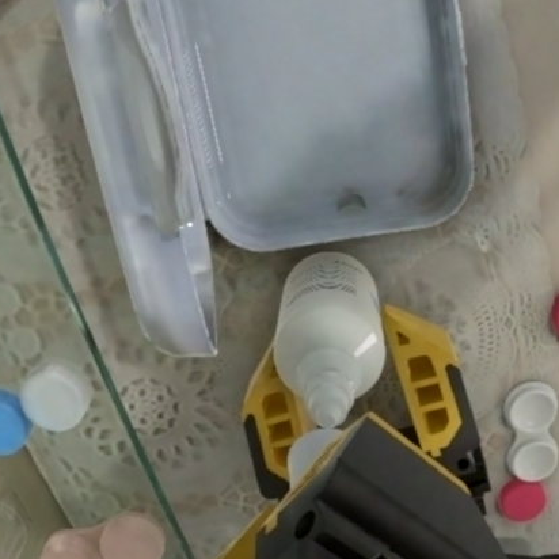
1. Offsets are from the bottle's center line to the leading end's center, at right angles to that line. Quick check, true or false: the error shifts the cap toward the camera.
False

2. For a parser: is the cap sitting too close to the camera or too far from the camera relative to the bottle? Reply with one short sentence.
It is too far from the camera.
